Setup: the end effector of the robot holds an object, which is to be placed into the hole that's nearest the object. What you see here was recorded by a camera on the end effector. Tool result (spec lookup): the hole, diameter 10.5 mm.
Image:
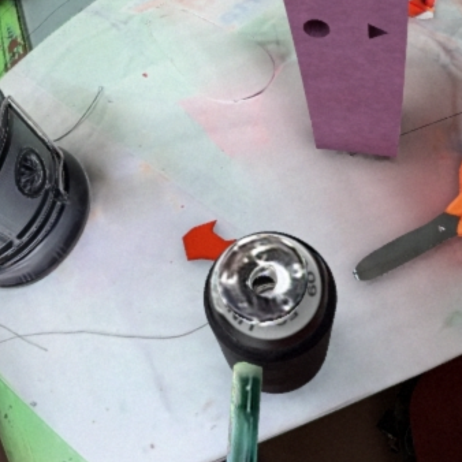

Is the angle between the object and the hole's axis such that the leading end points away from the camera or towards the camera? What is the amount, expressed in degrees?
4° away
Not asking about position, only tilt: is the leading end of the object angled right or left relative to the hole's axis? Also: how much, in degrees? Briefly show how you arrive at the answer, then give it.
Leading end at [248, 363]
20 mm back along its center line: [243, 430]
If it were straight, that would be at [235, 429]
The difference has a component of 7.8 px right
At about 3.36 px/mm, that's 7.8 / 3.36 = 2.3 mm
Its back end leans asin(2.3 / 20) = 7° that way, so its leading end points left
Final answer: 7° left
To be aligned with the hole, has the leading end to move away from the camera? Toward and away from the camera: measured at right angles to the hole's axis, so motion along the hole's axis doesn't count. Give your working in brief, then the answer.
Leading end at [248, 363], hole at [316, 28]
Gap along the axis ≈ 133.8 mm
Pushed straight in, it lands at [311, 31]
Its miss has a component of 3.6 px away from the camera
Scale that way ≈ 1.68 px/mm
Offset = 3.6 / 1.68 = 2.1 mm
Final answer: no
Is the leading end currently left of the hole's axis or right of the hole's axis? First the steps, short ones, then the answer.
Leading end at [248, 363], hole at [316, 28]
Gap along the axis ≈ 133.8 mm
Pushed straight in, it lands at [311, 31]
Its miss has a component of 4.9 px left
Scale that way ≈ 2.57 px/mm
Offset = 4.9 / 2.57 = 1.9 mm
Final answer: left
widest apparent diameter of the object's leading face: 29 px
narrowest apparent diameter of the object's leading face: 4 px
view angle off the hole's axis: 43°
